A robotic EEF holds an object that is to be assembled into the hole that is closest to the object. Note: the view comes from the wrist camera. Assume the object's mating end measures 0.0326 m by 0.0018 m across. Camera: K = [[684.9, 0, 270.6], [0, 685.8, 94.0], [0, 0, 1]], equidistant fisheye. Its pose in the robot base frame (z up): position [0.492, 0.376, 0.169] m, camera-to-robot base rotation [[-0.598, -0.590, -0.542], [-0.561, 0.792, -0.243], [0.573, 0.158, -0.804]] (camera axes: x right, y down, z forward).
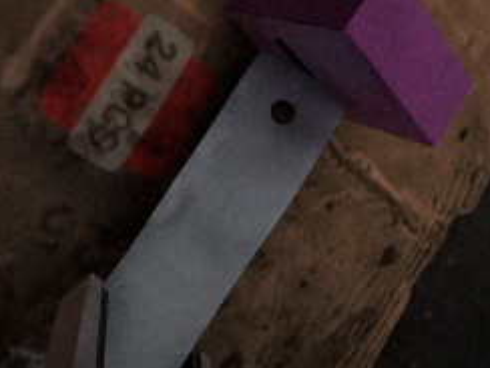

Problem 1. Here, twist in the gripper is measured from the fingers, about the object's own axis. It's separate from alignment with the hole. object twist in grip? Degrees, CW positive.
-19°
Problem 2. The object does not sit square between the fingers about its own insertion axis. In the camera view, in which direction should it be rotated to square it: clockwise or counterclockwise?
Clockwise
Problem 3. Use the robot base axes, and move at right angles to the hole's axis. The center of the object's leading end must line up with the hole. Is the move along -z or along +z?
-z
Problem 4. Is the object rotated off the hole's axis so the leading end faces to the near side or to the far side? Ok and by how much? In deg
5° to the far side
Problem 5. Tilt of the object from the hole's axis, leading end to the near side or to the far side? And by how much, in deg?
5° to the far side
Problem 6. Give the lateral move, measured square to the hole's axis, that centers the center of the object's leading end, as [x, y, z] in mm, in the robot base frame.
[-1.1, 0.0, -2.1]
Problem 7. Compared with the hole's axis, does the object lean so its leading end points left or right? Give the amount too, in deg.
1° left
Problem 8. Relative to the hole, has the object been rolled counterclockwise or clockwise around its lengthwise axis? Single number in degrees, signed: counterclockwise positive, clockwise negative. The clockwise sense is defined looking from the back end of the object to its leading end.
+33
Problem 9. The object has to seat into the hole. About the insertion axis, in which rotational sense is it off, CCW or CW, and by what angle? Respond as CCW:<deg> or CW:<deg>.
CCW:33
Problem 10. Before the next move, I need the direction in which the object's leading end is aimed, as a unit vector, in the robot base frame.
[-0.04, -1.00, -0.09]
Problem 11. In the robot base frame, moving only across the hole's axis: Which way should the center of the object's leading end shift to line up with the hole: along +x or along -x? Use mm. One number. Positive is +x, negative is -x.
-1.1
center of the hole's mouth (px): (308, 74)
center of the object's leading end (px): (308, 75)
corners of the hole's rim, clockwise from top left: (272, 37), (282, 39), (341, 107), (331, 104)
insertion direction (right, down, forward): [0.56, -0.79, 0.24]
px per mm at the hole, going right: 3.2
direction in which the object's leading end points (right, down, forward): [0.53, -0.78, 0.33]
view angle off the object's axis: 67°
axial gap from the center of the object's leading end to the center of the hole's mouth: 1.0 mm
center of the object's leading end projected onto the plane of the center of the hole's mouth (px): (310, 72)
